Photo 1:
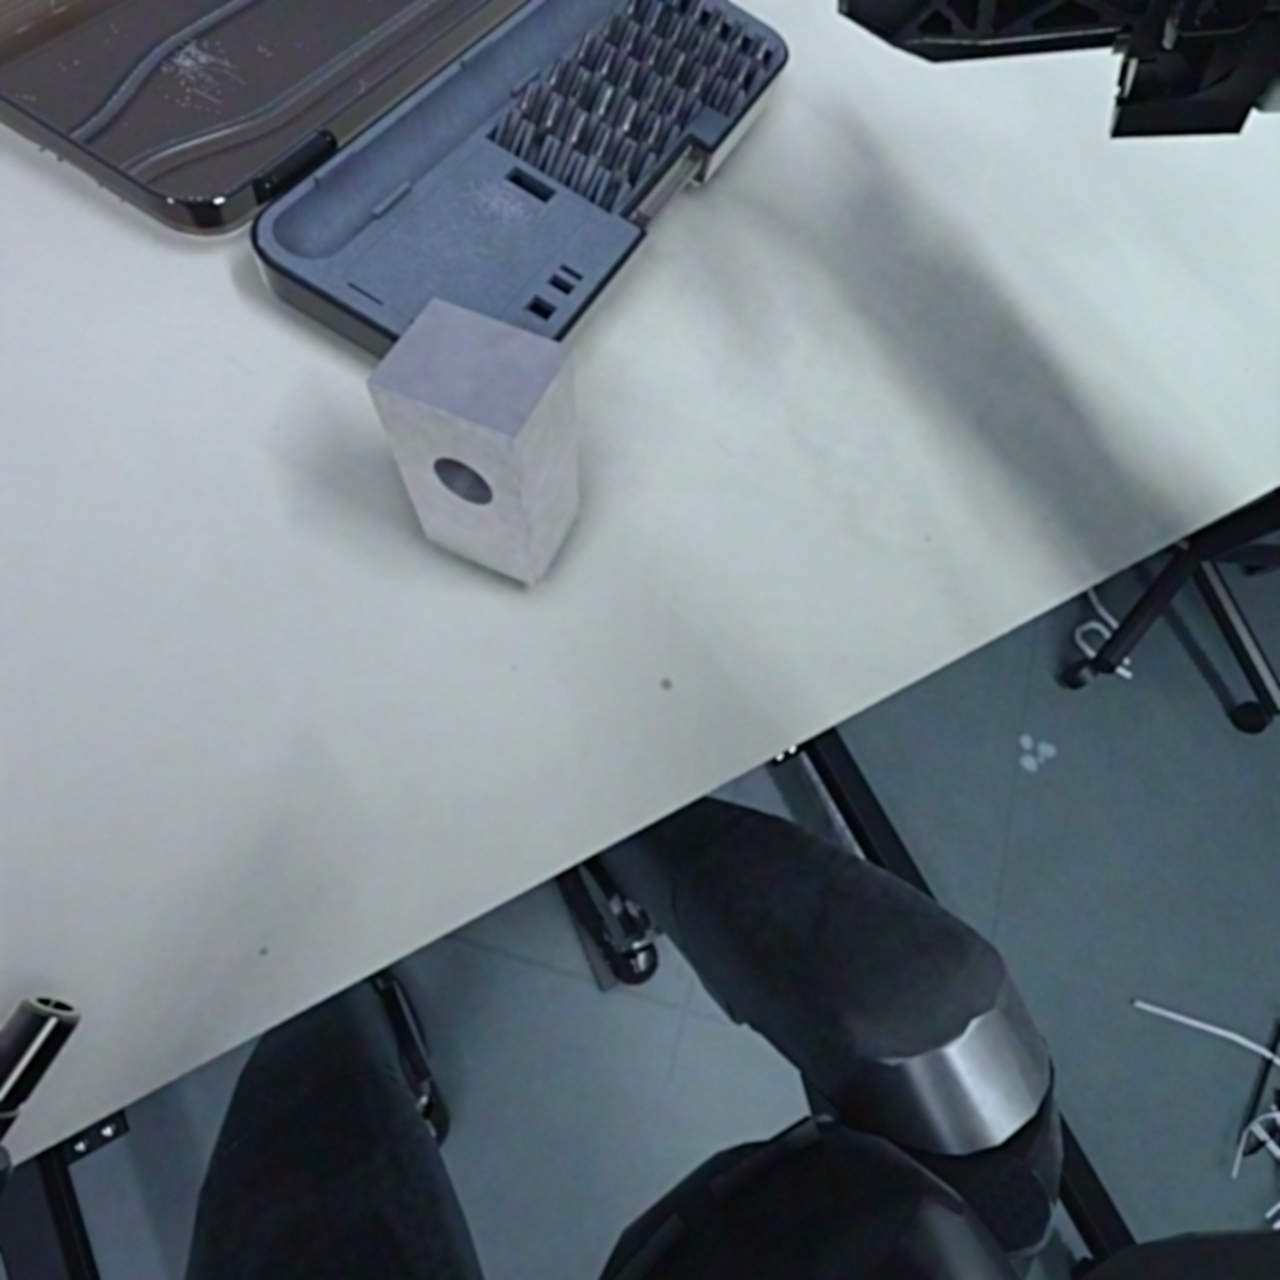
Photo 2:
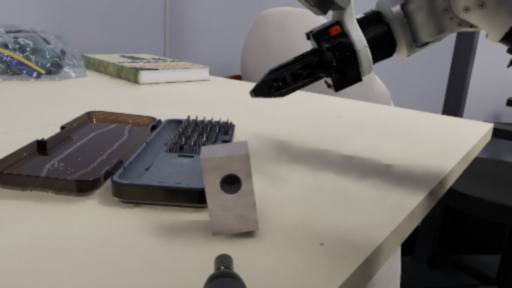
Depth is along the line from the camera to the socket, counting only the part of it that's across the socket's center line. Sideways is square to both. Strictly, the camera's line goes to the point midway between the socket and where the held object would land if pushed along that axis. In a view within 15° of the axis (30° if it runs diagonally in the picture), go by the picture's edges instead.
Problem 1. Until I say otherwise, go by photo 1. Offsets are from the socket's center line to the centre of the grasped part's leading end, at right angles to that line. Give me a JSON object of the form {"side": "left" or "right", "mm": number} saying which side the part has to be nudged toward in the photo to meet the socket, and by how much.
{"side": "right", "mm": 6.3}

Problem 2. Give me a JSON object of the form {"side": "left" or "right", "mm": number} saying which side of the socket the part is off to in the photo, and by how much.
{"side": "left", "mm": 6.3}

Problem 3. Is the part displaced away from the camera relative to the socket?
No
